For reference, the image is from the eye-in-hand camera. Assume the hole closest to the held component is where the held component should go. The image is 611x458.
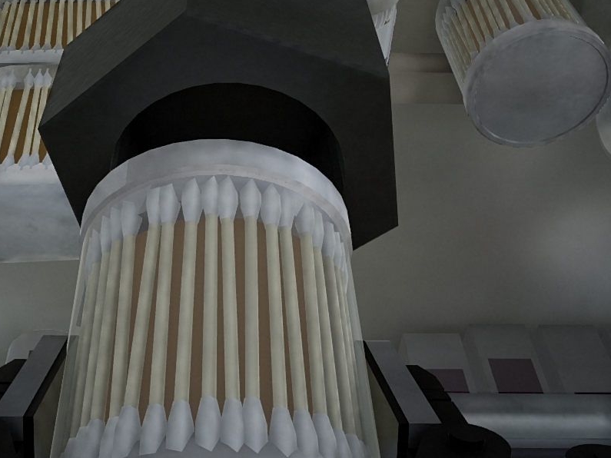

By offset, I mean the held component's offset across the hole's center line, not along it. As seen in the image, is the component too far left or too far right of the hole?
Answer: Too far left

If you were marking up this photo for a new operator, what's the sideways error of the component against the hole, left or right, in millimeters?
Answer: Left, 3 mm

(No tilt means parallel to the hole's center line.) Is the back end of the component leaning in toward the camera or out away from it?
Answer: away

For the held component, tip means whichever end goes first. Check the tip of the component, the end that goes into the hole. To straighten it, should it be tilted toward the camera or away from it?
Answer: Away from it

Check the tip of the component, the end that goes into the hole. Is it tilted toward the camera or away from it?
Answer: Toward the camera

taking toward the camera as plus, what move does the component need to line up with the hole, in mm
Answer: -6 mm

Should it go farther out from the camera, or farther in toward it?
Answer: Farther out from the camera, 6 mm.
